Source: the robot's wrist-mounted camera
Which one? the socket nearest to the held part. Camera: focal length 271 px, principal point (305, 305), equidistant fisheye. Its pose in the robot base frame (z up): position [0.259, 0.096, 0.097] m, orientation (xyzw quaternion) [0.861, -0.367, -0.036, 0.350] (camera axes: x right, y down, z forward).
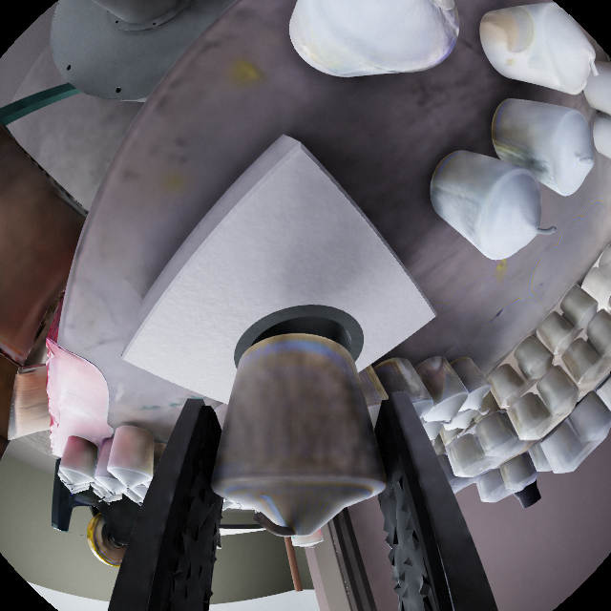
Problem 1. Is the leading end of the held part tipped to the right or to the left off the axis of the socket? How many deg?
Right, 9 degrees
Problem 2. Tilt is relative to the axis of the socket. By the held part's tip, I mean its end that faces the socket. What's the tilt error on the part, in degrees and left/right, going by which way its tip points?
9° right
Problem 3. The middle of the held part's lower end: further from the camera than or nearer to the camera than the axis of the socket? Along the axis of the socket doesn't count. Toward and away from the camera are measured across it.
Nearer
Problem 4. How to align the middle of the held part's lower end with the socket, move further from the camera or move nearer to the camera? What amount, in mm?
Further, 15 mm
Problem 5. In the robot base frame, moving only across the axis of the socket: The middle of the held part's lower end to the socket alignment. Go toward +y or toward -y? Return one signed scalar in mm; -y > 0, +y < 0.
+13
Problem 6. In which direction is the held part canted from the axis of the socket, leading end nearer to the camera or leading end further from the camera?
Further
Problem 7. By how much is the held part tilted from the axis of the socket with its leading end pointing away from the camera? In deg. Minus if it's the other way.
+3
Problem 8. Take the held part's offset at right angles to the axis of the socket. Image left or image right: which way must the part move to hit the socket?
Image right
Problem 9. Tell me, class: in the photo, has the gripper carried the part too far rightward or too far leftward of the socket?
It has carried it too far leftward.
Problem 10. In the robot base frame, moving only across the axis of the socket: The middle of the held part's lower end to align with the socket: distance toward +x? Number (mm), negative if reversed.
-7
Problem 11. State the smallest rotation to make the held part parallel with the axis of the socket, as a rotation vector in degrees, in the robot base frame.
[8, 6, 0]
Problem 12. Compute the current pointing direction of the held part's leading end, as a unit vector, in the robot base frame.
[0.11, -0.13, -0.99]
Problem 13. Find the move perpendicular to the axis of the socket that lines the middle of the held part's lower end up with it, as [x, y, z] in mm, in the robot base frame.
[-6.6, -13.4, 0.0]
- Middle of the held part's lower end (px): (296, 369)
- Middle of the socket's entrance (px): (300, 356)
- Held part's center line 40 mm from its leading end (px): (299, 509)
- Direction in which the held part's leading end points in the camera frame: [-0.03, -0.62, 0.78]
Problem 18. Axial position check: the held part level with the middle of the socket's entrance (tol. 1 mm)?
No
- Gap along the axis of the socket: 16 mm
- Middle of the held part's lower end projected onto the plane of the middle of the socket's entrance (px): (288, 331)
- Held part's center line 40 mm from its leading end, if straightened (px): (329, 506)
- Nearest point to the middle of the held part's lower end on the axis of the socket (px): (309, 392)
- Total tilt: 10 degrees
